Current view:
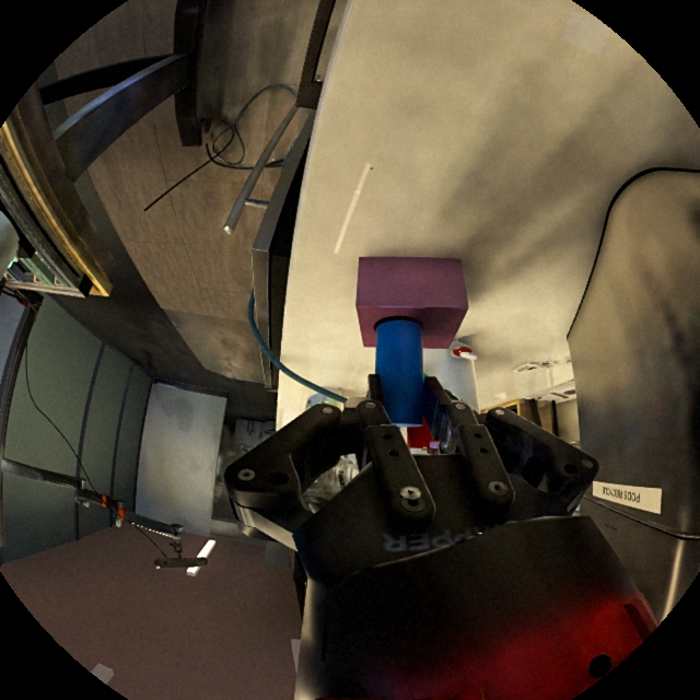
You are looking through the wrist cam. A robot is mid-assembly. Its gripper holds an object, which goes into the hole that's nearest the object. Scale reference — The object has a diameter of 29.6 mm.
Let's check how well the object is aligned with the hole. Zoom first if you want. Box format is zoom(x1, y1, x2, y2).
zoom(300, 260, 480, 440)
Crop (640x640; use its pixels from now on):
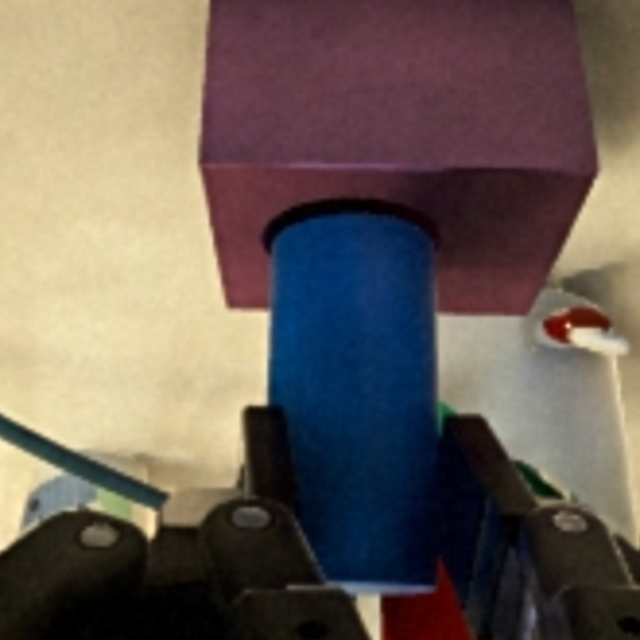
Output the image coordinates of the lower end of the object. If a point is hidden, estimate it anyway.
(353, 246)
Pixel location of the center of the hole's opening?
(351, 241)
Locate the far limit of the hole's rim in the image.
(351, 279)
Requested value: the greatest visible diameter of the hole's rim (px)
181 px
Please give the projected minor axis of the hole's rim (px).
82 px
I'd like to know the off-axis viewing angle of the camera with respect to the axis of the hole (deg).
63 degrees
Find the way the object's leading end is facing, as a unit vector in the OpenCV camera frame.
[0.06, -0.94, 0.32]
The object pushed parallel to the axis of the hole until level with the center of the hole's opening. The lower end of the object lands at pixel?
(353, 236)
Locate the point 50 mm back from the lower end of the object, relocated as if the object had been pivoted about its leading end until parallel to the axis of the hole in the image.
(349, 523)
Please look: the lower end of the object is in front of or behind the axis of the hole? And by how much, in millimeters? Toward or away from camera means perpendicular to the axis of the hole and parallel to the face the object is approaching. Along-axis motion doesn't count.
In front, 2.2 mm
